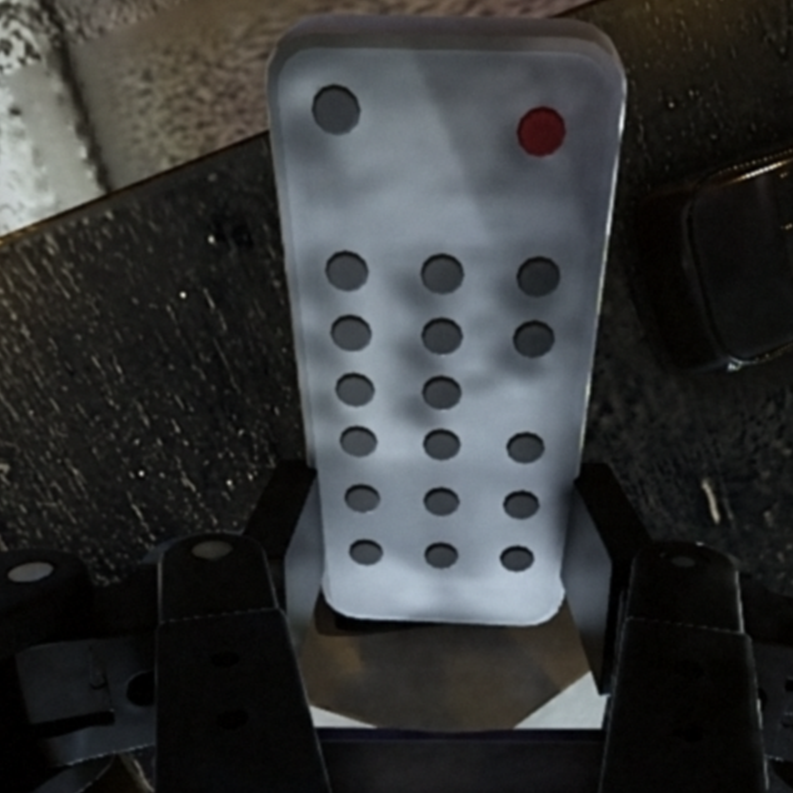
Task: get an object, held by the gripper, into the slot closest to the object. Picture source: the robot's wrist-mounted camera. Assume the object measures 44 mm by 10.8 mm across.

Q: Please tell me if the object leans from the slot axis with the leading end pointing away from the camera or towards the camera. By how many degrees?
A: Towards, 2°

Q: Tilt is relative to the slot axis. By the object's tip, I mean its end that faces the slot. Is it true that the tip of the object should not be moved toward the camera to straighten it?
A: Yes
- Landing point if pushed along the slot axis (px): [442, 657]

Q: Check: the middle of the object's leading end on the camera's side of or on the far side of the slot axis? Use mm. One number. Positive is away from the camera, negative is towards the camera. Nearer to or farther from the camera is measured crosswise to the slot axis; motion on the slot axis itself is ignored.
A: -15.1

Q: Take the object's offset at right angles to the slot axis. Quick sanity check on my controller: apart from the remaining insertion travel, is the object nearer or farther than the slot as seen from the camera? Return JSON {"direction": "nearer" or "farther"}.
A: {"direction": "nearer"}
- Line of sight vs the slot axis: 42°

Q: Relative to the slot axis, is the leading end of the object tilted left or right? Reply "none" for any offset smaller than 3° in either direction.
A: none

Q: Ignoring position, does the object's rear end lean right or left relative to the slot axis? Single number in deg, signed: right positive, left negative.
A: 0
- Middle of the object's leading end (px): [442, 606]

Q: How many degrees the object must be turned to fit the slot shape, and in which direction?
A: 13° counterclockwise

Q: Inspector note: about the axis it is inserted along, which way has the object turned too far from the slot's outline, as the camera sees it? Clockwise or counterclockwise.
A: clockwise
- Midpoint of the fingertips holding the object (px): [443, 502]
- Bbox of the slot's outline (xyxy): [332, 570, 541, 630]
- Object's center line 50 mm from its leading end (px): [443, 380]
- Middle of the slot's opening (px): [438, 600]

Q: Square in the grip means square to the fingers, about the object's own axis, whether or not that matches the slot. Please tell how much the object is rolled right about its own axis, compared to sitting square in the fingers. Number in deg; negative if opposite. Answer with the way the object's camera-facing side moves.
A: -4
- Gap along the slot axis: 15.0 mm
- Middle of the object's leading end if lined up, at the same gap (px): [438, 550]
